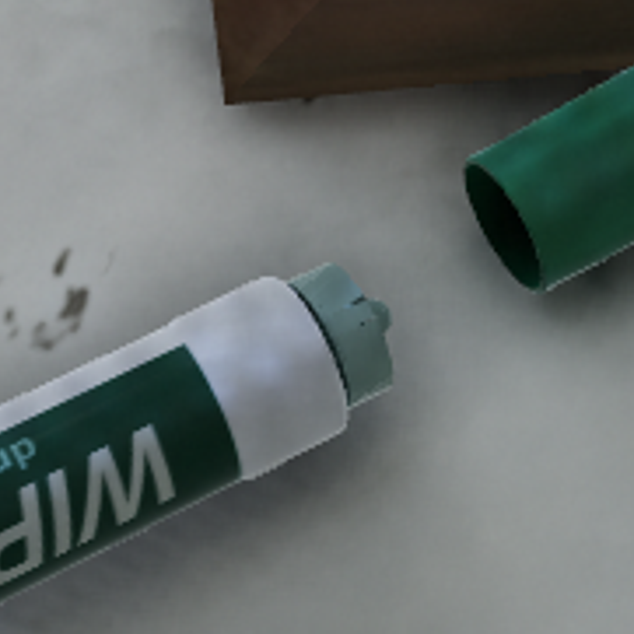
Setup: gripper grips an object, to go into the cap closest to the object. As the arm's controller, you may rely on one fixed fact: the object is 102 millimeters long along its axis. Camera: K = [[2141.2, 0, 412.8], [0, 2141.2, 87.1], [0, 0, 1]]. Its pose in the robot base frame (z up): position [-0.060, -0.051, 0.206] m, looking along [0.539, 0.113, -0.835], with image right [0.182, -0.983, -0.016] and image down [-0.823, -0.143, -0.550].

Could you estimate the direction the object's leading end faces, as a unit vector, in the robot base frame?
[0.66, -0.75, -0.09]
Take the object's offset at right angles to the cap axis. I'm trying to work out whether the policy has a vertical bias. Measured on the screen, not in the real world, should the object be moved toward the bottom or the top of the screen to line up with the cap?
Top
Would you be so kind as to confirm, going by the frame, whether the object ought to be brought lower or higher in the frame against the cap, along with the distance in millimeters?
Higher, 1.8 mm
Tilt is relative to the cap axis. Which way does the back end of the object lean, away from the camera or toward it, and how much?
Toward the camera, 4 degrees.
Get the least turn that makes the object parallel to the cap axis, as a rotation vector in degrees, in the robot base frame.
[-4, -3, 1]
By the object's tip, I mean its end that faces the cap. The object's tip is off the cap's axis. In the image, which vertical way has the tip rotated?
Down
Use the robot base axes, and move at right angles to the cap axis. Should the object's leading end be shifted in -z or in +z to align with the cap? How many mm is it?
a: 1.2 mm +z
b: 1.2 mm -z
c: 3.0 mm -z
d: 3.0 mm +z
c
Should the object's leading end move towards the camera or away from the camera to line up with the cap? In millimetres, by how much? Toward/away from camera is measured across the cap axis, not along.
Away, 4.2 mm
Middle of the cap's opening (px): [503, 226]
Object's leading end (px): [389, 309]
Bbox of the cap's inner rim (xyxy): [465, 164, 542, 287]
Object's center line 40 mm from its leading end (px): [28, 489]
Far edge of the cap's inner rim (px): [486, 236]
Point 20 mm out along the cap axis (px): [339, 317]
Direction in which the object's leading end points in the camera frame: [0.85, -0.39, 0.34]
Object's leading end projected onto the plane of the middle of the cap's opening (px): [521, 236]
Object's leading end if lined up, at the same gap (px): [373, 298]
